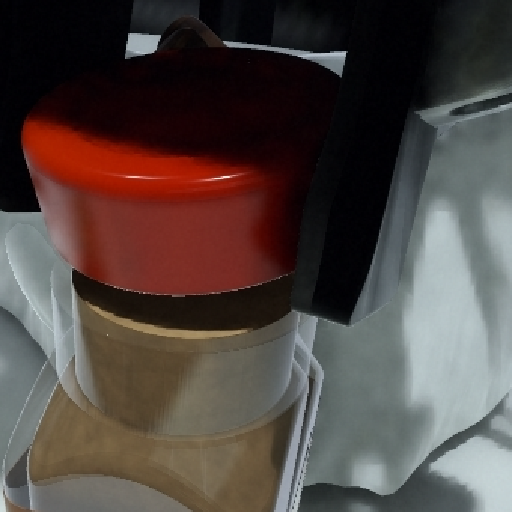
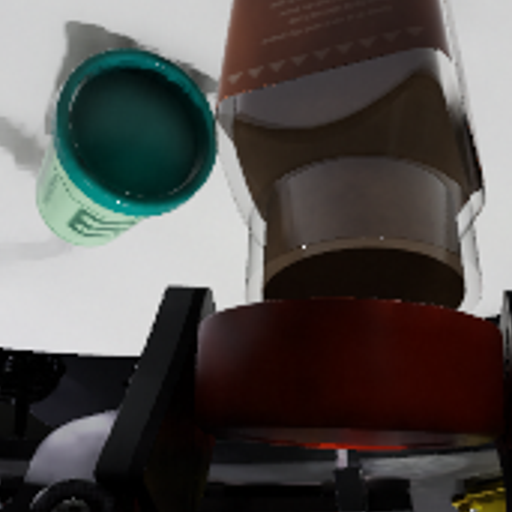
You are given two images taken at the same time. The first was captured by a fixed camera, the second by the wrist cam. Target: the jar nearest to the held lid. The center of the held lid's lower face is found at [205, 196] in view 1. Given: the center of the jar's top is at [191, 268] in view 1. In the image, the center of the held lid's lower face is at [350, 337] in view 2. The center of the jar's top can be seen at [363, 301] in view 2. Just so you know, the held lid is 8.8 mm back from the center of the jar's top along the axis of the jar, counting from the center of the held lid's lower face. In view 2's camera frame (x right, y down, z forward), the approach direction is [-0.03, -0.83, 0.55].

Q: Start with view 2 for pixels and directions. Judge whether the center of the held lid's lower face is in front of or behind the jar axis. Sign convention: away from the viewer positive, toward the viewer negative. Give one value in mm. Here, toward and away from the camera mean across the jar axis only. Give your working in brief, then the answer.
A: View 2: leading end at [350, 337], jar at [363, 301]
View 1: leading end at [205, 196], jar at [191, 268]
Let g be the gap along the axis, d the offset away from view 2's camera, and s the offset to the right in view 2
s ≈ -2.2 mm
In view 2 it looks 5.2 mm out along the axis: 0.89 g + 0.46 d + 0.01 s = 5.2
In view 1 it looks 10.6 mm out along the axis: 0.85 g - 0.42 d - 0.3 s = 10.6
Solving: g = 8.8 mm, d = -5.8 mm
So: -5.8
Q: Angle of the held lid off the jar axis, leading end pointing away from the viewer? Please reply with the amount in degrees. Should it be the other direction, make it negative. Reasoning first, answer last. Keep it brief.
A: If it were straight, the held lid would be seen about 65° from end-on
It's seen about 77° from end-on
Its tail end leans 77 - 65 = 12° away from the viewer, so its leading end points toward the viewer
So: -12
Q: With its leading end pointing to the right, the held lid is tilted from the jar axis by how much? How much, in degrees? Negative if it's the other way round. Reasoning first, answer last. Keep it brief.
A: Leading end at [350, 337]
10 mm back along its center line: [348, 405]
If it were straight, that would be at [352, 401]
The difference has a component of 4.3 px to the left
At about 7.04 px/mm, that's 4.3 / 7.04 = 0.6 mm
Its tail end leans asin(0.6 / 10) = 3° that way, so its leading end points to the right
So: +3
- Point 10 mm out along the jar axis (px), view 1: [195, 206]
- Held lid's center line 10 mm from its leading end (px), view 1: [197, 135]
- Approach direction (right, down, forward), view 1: [-0.12, 0.88, 0.47]
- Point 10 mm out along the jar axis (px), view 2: [366, 359]
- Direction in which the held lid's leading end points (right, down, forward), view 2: [0.03, -0.93, 0.37]
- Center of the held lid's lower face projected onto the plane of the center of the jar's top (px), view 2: [348, 285]
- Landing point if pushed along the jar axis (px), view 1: [202, 249]
